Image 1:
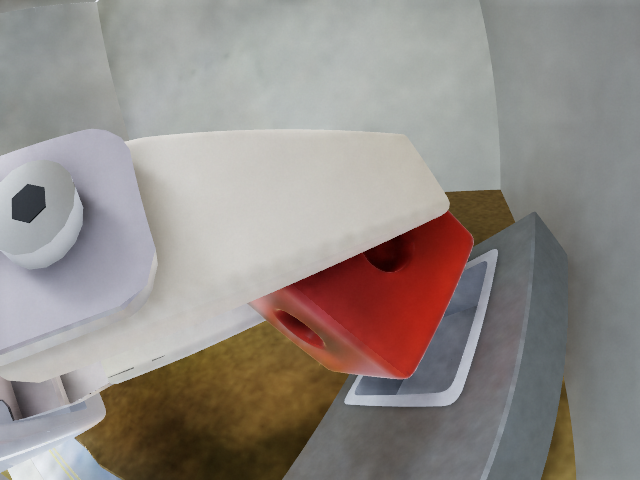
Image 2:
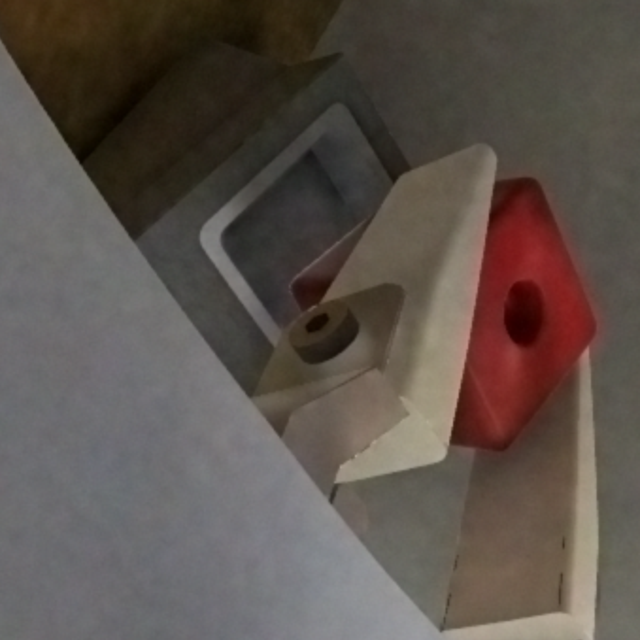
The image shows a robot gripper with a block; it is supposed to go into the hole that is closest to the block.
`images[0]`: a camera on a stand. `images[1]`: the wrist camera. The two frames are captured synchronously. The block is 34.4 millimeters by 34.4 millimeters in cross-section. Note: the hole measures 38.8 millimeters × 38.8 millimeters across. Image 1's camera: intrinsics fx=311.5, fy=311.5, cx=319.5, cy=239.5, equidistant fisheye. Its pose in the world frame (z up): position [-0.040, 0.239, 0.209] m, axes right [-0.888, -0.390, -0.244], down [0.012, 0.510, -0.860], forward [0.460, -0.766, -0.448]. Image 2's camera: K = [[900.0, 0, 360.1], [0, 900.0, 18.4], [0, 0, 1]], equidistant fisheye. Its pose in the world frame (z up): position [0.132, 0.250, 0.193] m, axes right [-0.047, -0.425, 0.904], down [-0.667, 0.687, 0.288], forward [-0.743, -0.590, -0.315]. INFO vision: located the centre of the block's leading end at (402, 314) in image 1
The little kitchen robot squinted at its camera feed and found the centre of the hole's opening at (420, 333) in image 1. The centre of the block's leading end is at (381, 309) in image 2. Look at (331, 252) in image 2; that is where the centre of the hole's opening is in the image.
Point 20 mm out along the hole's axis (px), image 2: (401, 250)
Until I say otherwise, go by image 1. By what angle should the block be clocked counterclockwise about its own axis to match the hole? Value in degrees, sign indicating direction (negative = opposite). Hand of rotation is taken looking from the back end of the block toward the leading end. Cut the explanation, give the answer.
7.6
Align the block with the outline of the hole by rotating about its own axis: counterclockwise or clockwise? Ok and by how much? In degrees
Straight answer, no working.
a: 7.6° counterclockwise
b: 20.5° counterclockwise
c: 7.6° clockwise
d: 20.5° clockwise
a
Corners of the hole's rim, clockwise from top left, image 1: (402, 299), (488, 258), (449, 391), (351, 395)
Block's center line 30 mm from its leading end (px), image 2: (505, 312)
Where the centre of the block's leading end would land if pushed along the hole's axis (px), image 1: (437, 344)
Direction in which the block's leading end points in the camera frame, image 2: [-0.67, 0.21, 0.71]
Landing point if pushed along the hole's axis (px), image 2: (338, 307)
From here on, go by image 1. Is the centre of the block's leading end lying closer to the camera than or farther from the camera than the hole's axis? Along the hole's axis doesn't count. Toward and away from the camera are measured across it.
Closer
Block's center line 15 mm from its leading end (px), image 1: (353, 272)
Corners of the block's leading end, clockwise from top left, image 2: (281, 284), (398, 187), (464, 327), (362, 433)
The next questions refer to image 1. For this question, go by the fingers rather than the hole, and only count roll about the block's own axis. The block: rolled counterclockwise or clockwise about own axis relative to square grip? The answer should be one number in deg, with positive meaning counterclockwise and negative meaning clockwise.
-7.6
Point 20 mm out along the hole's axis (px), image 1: (367, 288)
